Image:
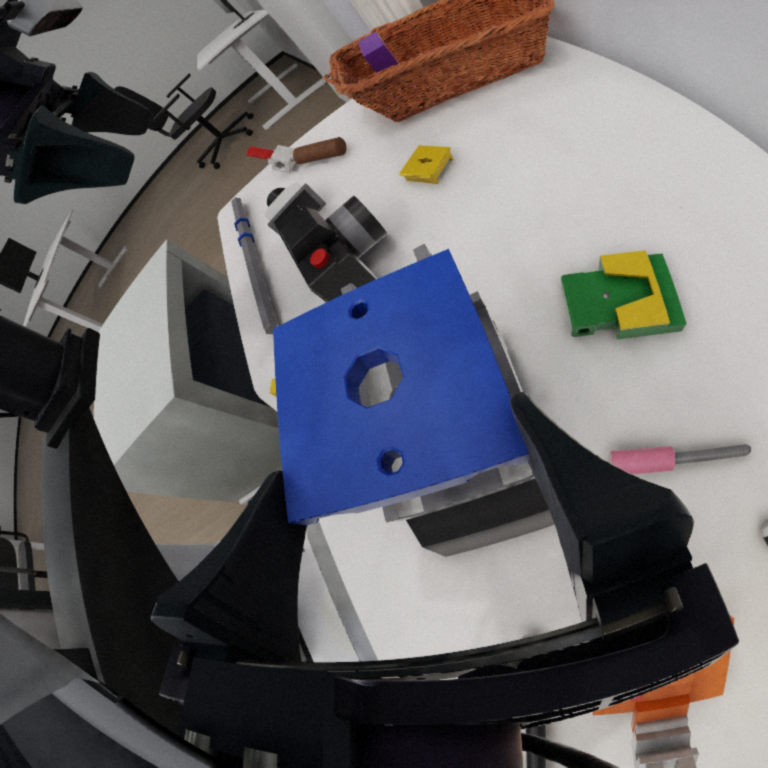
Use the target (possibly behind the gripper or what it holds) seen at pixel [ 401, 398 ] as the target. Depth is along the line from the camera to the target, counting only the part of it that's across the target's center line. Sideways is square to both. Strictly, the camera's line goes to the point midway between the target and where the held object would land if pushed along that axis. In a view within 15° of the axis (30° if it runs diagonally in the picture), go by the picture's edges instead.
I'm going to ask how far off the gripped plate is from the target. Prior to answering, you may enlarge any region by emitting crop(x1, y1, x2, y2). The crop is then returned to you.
crop(250, 230, 700, 680)
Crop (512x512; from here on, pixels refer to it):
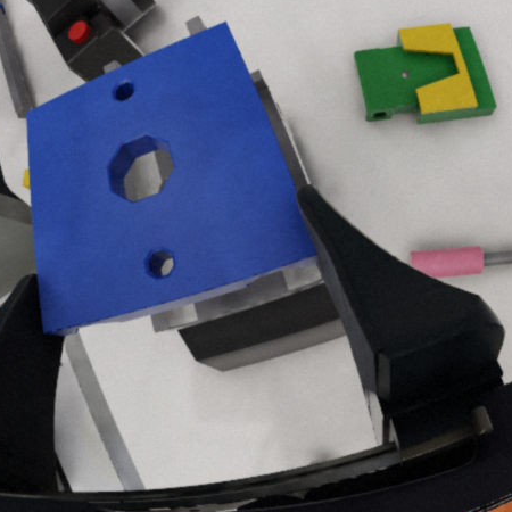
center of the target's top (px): (172, 191)
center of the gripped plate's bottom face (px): (154, 180)
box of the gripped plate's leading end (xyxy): [42, 41, 320, 336]
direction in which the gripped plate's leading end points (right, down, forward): [0.39, 0.38, 0.84]
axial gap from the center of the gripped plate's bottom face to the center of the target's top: 1.44 cm
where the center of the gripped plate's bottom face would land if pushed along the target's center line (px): (171, 190)
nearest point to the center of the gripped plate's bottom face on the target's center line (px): (154, 181)
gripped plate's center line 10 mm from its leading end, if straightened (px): (140, 172)
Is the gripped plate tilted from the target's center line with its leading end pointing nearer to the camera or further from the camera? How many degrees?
further, 1 deg
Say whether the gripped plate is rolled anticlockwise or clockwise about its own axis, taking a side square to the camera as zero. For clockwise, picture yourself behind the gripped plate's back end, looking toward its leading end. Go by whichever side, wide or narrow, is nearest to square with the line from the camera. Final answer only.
clockwise
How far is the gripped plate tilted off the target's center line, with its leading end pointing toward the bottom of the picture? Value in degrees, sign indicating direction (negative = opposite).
7
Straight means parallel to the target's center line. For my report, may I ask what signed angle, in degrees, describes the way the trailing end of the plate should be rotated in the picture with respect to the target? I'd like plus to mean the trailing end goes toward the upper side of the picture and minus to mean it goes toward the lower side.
-7°
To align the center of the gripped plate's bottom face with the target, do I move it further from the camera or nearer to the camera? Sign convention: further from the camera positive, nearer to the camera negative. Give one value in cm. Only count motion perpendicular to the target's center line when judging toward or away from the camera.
-0.04
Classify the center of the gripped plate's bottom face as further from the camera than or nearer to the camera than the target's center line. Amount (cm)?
further, 0.04 cm
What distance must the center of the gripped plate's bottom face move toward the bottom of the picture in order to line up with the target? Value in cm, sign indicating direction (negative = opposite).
0.01
